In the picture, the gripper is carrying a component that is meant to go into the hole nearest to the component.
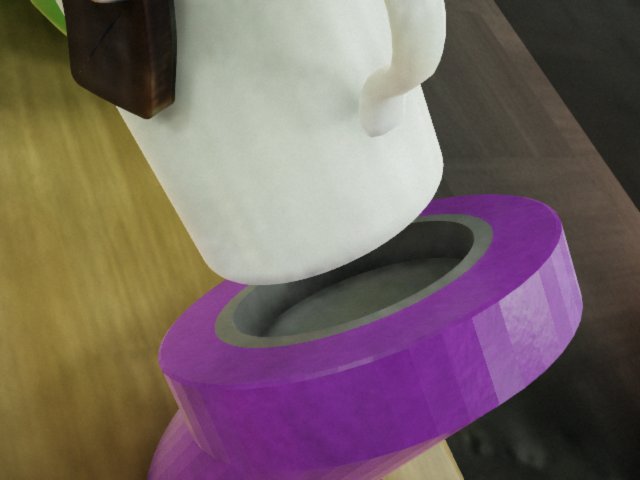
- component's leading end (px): x=328, y=219
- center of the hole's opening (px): x=350, y=272
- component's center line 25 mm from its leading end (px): x=292, y=135
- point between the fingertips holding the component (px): x=235, y=51
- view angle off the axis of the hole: 72 degrees
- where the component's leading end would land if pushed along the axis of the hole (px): x=348, y=273
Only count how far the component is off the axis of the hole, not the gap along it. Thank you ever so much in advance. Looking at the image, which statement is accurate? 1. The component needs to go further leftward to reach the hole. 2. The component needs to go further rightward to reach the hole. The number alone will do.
2
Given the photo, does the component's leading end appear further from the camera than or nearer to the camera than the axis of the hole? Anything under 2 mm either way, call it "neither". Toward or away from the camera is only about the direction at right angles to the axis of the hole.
neither
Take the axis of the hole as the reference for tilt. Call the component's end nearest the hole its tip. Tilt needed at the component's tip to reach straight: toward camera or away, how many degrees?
Toward, 11°
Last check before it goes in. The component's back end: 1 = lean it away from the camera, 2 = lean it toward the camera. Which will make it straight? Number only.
1
